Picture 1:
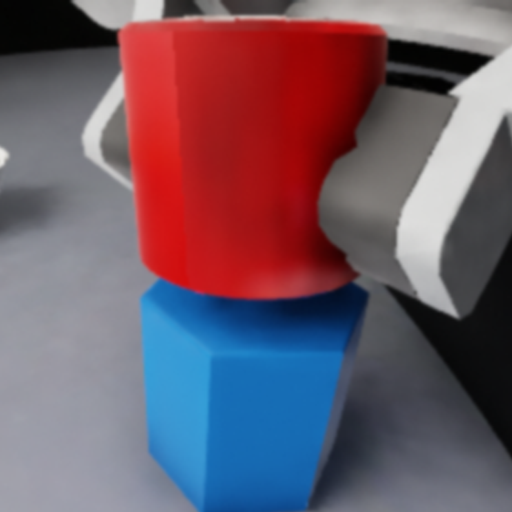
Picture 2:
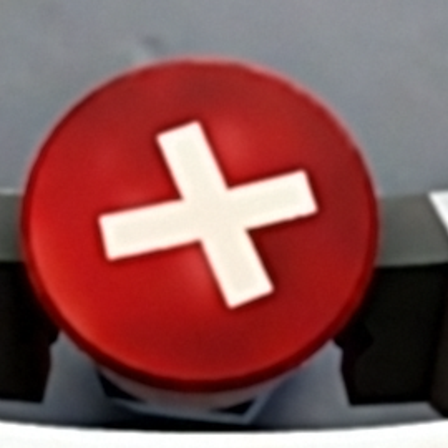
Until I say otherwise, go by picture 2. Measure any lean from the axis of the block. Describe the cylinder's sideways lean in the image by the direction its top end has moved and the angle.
Right, 5°

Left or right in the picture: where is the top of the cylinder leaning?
Right

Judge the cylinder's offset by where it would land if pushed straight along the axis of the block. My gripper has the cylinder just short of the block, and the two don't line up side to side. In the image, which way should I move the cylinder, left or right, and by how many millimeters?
Left, 1 mm

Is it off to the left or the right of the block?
right

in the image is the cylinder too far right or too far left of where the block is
too far right
